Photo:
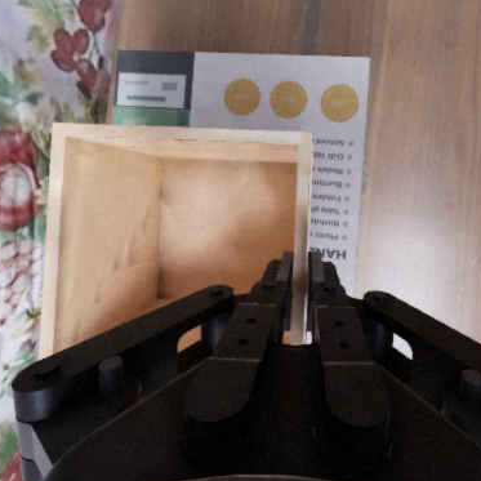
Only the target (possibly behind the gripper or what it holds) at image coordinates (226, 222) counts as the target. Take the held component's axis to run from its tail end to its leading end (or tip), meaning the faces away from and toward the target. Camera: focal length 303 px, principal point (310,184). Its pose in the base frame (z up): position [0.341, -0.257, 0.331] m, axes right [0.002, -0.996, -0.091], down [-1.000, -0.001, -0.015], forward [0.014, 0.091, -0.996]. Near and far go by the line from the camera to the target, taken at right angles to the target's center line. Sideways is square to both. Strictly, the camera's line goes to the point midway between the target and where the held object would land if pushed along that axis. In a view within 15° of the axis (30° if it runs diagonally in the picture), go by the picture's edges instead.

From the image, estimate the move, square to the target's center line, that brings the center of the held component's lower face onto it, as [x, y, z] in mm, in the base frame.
[6.8, 14.5, 0.0]
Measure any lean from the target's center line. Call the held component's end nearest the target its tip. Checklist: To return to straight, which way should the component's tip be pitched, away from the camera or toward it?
The tip should be pitched 4° toward the camera.
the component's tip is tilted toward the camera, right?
no
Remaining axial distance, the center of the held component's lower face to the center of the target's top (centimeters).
Hard to tell at this size: roughly 2.10 to 4.80 cm. A closer look would help.
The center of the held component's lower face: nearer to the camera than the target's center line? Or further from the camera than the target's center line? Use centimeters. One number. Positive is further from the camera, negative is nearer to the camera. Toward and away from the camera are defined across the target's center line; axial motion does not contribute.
-1.12
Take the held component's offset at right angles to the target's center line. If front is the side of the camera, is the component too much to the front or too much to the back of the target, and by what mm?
Too much to the front, 11.2 mm.
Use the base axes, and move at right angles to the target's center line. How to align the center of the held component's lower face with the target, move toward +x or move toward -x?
+x
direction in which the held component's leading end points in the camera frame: [0.01, 0.02, 1.00]
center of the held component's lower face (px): (231,236)
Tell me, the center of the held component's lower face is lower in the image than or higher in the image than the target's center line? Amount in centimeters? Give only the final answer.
lower, 1.14 cm
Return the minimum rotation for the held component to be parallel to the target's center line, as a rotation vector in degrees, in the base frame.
[-4, 0, 0]
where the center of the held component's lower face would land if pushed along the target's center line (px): (243,231)
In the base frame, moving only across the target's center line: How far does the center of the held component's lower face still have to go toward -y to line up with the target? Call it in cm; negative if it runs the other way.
-1.45
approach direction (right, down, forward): [0.09, 0.01, 1.00]
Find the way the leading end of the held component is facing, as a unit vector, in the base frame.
[-0.01, 0.08, -1.00]
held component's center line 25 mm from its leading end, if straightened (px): (217,242)
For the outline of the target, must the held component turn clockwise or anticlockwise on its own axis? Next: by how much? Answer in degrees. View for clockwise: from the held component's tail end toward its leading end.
clockwise, 2 degrees
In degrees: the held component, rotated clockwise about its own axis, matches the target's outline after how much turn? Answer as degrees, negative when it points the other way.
2
